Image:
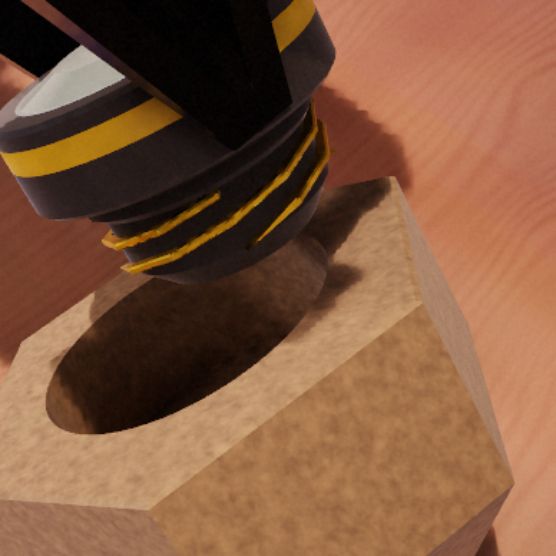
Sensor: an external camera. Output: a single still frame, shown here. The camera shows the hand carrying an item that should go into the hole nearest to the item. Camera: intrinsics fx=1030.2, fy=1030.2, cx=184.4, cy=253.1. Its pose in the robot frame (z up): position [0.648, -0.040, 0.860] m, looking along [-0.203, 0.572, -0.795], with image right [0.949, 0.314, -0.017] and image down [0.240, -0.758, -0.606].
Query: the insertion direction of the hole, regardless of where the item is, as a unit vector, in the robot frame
[0.58, -0.26, -0.77]
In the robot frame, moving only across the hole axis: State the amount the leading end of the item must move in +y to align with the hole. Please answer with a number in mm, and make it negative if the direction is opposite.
-10
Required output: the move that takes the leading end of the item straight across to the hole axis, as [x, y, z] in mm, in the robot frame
[-11.1, -9.8, -5.0]
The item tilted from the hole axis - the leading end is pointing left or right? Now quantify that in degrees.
left, 1 deg
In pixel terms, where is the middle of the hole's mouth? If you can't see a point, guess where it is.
(182, 324)
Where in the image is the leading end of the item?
(240, 235)
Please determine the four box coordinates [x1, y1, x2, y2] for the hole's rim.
[45, 231, 327, 434]
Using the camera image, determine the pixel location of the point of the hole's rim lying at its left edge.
(45, 406)
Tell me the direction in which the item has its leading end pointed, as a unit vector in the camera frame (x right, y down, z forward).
[0.46, 0.82, 0.35]
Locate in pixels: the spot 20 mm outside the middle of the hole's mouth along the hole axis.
(121, 226)
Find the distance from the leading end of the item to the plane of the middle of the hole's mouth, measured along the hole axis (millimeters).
9 mm
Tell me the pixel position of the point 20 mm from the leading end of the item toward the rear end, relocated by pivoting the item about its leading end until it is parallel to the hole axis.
(180, 130)
